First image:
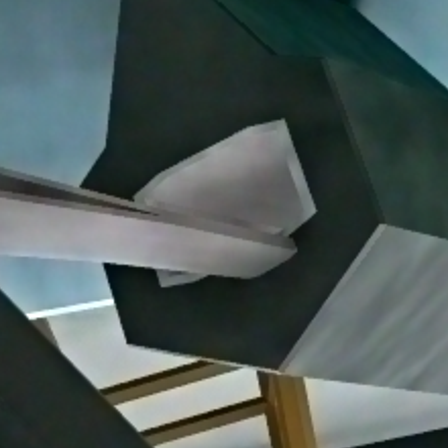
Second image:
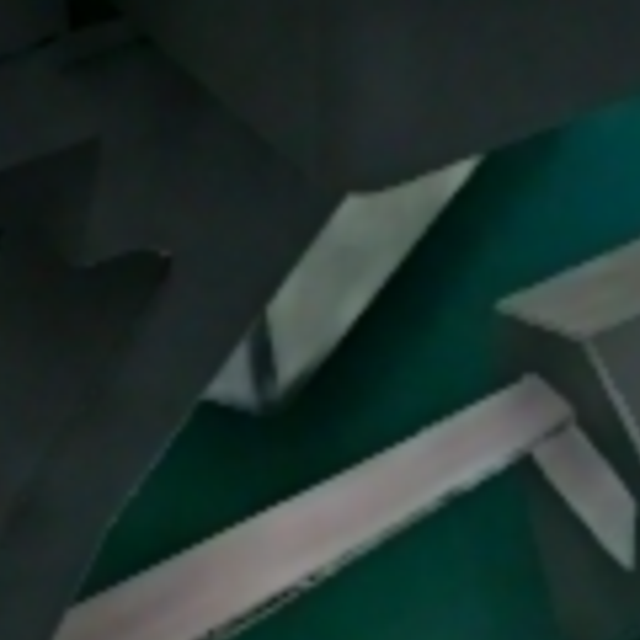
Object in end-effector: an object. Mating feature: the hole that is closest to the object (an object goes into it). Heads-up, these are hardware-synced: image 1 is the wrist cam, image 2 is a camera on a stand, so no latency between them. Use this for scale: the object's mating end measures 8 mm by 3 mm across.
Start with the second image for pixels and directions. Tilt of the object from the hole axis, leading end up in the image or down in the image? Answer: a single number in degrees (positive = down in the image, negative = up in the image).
-5
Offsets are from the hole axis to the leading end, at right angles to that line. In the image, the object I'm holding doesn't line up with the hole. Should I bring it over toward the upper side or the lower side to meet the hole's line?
lower
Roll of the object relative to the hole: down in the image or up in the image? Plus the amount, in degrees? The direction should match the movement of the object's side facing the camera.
up, 2°
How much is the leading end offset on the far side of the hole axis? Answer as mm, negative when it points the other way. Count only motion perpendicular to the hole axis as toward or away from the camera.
-3.2
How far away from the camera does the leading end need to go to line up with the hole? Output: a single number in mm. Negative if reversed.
3.2
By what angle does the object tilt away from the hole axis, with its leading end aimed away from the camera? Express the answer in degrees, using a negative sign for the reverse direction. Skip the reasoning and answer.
2
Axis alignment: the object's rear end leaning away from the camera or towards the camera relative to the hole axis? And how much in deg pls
towards, 2°
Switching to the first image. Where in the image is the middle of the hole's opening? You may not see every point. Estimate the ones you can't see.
(221, 204)
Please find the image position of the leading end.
(270, 258)
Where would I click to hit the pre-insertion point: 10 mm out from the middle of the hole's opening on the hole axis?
(155, 188)
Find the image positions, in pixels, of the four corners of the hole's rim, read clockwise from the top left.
(141, 190), (273, 122), (306, 218), (171, 284)
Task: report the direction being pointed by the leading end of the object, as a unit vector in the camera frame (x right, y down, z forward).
[0.69, 0.18, 0.70]
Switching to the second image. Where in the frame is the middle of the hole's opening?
(577, 471)
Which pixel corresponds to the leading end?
(555, 398)
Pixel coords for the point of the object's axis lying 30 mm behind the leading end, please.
(216, 588)
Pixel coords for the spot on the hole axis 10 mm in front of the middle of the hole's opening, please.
(460, 523)
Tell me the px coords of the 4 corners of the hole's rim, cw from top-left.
(530, 379), (628, 493), (623, 564), (530, 450)
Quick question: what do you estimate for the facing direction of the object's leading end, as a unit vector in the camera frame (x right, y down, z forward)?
[0.87, -0.48, 0.08]
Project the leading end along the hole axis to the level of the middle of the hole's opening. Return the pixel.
(559, 396)
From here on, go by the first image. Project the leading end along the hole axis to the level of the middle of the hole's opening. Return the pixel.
(272, 259)
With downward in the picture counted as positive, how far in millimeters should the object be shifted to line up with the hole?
-3.5 mm
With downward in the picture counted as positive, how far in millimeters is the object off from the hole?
+3.5 mm
